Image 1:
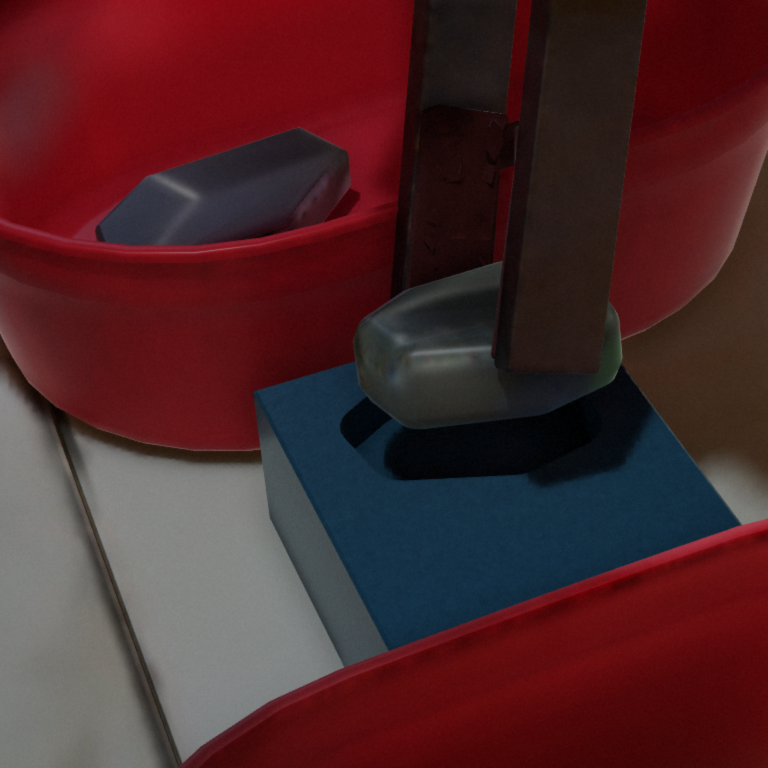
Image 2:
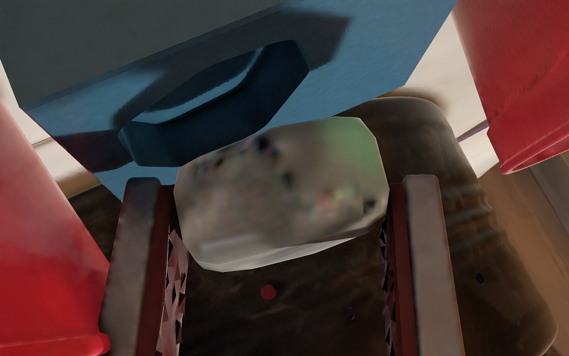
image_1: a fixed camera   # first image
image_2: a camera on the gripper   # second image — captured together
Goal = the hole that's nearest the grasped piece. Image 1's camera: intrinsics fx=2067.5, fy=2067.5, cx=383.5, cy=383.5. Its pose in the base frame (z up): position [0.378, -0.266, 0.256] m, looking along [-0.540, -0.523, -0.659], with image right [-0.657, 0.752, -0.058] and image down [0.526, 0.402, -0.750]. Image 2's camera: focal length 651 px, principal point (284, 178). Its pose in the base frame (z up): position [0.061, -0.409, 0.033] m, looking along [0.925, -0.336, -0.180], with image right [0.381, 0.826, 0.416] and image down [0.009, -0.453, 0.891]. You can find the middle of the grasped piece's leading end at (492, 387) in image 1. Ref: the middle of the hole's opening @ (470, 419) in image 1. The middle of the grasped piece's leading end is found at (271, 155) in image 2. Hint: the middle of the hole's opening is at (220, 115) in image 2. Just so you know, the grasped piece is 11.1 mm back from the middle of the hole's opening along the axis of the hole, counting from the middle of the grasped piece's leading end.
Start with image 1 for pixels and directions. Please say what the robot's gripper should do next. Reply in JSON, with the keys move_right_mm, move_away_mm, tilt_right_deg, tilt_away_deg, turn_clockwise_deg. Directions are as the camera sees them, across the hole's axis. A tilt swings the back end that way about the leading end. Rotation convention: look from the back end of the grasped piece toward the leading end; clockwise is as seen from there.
{"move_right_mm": -4.2, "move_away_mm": 3.6, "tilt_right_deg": 5, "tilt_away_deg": -10, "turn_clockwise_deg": 0}
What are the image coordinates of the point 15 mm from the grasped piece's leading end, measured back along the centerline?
(482, 315)
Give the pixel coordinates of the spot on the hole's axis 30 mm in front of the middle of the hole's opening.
(465, 293)
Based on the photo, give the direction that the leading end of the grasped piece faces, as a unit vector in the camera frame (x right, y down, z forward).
[0.14, 0.85, 0.51]
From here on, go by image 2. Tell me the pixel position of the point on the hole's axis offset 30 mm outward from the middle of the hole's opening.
(290, 269)
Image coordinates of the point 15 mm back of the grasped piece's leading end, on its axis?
(290, 240)
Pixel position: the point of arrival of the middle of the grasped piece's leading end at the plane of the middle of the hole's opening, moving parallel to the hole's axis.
(245, 99)
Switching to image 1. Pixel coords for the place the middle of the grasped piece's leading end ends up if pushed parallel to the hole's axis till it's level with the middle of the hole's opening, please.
(493, 432)
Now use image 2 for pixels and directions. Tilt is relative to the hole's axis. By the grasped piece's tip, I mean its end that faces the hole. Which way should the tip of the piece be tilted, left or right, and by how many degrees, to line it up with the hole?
Left, 12 degrees
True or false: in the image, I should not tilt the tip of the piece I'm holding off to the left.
False
